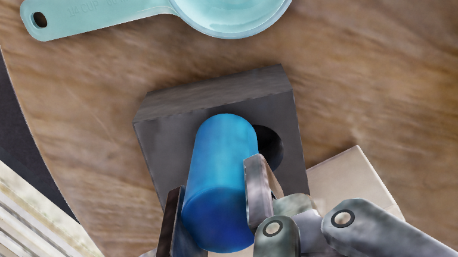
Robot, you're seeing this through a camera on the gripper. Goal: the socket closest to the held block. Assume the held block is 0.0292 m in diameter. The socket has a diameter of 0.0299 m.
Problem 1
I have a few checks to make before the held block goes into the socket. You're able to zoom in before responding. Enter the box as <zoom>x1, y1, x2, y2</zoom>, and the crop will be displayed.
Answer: <zoom>130, 47, 340, 257</zoom>
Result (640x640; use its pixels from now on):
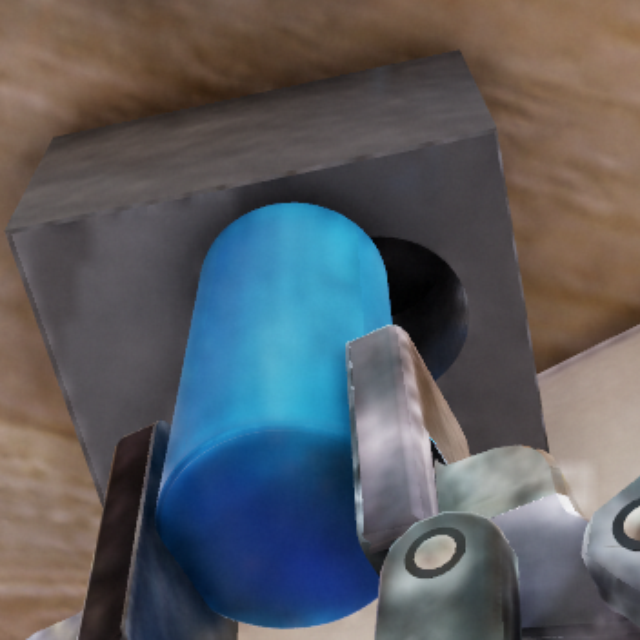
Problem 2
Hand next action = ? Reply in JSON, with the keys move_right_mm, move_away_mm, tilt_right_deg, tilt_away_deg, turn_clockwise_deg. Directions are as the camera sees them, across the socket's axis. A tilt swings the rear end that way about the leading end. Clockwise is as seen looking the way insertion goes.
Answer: {"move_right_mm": 12.6, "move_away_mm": 8.4, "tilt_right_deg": 1, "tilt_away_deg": -1, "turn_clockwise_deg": 0}
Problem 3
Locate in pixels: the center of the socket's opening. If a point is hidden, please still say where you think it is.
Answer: (376, 321)
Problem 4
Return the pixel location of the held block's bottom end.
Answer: (293, 286)
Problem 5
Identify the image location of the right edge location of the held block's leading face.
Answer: (387, 280)
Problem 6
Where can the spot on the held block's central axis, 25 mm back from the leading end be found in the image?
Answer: (290, 370)
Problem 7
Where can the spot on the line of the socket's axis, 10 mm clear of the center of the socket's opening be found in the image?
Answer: (380, 352)
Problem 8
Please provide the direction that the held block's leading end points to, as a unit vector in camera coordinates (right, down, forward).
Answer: [0.01, -0.44, 0.90]
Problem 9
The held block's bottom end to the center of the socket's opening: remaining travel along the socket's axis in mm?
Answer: 2 mm
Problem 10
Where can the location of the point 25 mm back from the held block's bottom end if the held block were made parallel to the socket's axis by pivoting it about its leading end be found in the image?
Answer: (294, 367)
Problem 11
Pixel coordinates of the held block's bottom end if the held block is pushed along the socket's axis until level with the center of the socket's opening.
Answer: (293, 280)
